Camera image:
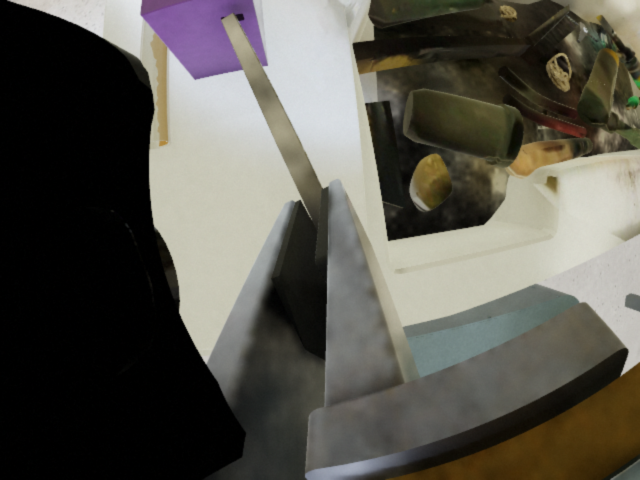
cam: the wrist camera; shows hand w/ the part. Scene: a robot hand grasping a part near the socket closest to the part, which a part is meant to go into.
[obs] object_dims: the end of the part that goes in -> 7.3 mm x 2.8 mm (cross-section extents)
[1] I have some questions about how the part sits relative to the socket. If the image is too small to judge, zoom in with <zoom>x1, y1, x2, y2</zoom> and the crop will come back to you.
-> <zoom>170, 0, 270, 100</zoom>
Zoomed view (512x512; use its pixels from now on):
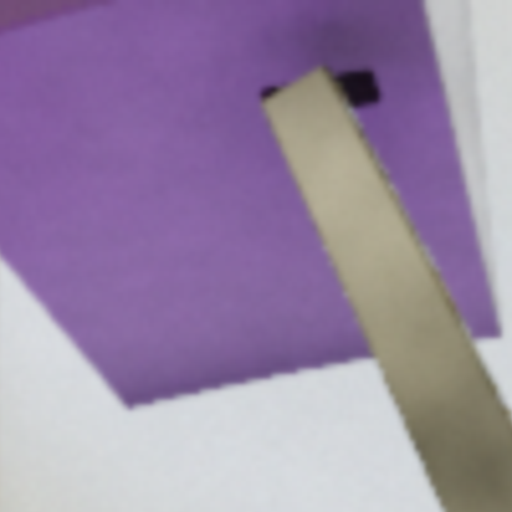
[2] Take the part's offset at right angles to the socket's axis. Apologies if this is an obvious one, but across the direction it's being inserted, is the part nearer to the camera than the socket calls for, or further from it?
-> nearer
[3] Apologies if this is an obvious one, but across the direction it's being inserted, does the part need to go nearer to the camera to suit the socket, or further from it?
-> further
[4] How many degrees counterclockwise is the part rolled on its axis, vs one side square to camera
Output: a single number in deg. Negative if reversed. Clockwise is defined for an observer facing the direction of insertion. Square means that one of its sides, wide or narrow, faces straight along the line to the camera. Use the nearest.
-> 9
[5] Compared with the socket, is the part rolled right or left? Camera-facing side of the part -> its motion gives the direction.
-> Left
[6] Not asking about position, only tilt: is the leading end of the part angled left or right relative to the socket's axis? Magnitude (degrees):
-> 17 degrees left
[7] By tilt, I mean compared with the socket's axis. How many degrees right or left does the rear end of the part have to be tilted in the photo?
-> 17° left.
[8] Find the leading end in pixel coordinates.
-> (297, 89)
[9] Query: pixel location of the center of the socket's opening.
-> (320, 96)
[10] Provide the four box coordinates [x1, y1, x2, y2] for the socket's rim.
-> [256, 68, 382, 123]
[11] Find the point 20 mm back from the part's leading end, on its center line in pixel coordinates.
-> (383, 267)
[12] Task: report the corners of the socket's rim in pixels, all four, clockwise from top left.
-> (256, 90), (372, 68), (382, 102), (270, 123)
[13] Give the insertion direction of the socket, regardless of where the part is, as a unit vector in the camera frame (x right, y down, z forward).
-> [-0.13, -0.99, -0.10]
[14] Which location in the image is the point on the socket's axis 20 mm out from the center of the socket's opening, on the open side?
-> (330, 282)
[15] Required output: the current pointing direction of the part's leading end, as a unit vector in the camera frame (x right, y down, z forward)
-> [-0.42, -0.90, -0.11]
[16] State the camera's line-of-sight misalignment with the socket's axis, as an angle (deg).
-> 54
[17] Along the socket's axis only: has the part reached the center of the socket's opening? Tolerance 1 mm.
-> No
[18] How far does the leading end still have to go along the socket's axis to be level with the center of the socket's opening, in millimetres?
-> 5.8 mm
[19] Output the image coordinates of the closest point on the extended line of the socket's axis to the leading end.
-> (322, 147)
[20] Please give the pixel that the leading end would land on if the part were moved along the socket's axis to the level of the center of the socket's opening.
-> (295, 36)
